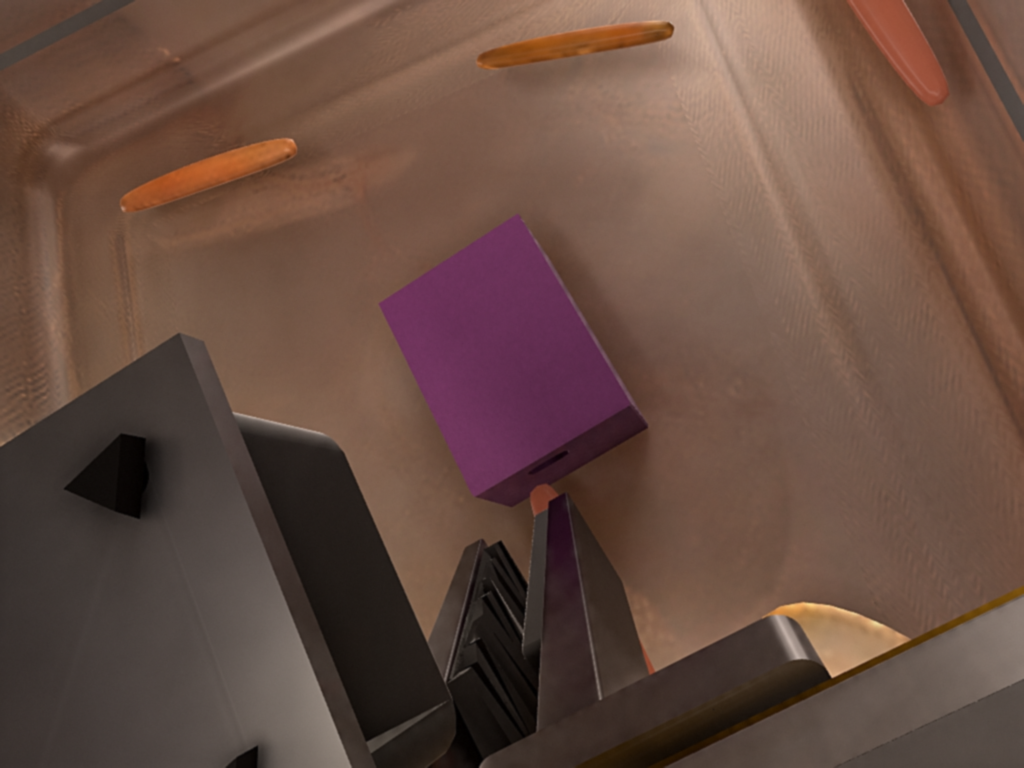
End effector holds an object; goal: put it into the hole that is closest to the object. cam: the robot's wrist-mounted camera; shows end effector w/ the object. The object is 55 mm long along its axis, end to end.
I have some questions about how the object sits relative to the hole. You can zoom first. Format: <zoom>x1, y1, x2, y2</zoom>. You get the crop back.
<zoom>480, 430, 590, 540</zoom>
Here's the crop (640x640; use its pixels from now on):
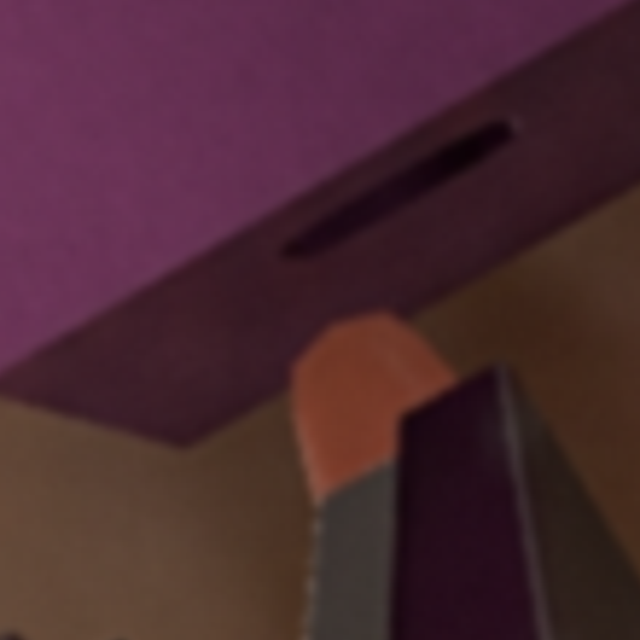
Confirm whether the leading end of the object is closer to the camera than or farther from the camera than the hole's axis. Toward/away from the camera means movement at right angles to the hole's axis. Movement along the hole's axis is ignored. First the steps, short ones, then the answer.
Leading end at (336, 327), hole at (400, 190)
Gap along the axis ≈ 1.6 mm
Pushed straight in, it lands at (314, 285)
Its miss has a component of 43.1 px farther from the camera
Scale that way ≈ 7.34 px/mm
Offset = 43.1 / 7.34 = 5.9 mm
=> farther
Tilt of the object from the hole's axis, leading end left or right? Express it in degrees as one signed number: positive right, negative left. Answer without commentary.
1
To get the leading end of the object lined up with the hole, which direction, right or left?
right
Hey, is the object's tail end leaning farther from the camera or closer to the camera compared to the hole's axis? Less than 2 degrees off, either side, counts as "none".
closer
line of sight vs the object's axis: 67 degrees
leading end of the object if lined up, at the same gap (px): (424, 234)
